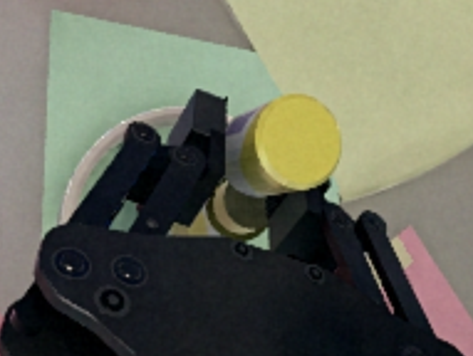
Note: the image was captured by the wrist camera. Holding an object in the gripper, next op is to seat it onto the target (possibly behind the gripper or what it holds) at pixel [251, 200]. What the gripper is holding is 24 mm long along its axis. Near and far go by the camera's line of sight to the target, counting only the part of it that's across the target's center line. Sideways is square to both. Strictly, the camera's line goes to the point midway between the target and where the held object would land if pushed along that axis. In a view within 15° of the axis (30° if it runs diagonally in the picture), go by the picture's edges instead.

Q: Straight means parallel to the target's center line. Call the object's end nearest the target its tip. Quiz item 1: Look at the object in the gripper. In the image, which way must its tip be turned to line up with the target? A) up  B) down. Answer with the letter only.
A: B
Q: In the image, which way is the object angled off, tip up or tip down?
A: Tip up
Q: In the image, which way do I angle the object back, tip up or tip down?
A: Tip down
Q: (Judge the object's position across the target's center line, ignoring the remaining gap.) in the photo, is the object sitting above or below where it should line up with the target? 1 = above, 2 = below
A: 1
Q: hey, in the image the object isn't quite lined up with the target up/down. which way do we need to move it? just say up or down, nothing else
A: down
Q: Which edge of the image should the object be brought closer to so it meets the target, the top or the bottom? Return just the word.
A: bottom
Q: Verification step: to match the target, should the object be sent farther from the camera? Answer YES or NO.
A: YES
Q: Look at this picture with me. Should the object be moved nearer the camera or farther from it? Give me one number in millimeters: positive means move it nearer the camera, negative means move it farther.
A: -5.0 mm
